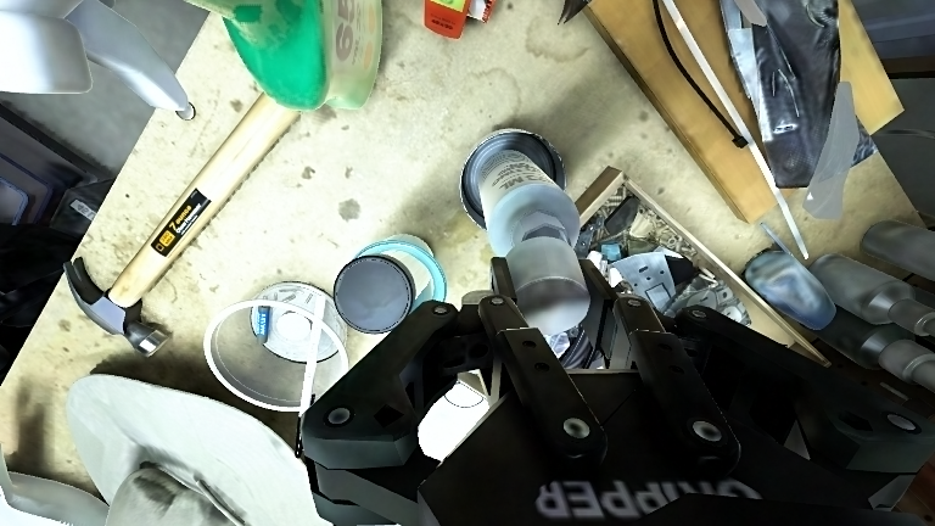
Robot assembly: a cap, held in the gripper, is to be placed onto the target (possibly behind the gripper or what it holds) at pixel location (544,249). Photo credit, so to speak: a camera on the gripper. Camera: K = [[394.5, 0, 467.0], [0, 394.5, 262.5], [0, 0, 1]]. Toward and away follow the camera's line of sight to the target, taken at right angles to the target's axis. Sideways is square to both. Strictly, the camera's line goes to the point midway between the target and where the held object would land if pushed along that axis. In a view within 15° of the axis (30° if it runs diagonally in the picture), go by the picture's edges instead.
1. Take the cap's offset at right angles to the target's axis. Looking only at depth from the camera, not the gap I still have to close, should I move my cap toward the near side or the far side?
Toward the far side.
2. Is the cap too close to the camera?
Yes.
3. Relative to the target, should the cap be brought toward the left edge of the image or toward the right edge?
It should be brought toward the right edge.
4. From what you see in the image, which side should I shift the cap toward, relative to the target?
The right
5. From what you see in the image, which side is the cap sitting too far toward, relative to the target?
The left
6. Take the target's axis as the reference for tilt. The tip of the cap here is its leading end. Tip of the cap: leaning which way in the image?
Right
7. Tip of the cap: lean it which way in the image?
Left
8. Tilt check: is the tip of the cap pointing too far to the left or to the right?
right
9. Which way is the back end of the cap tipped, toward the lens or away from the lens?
Away from the lens
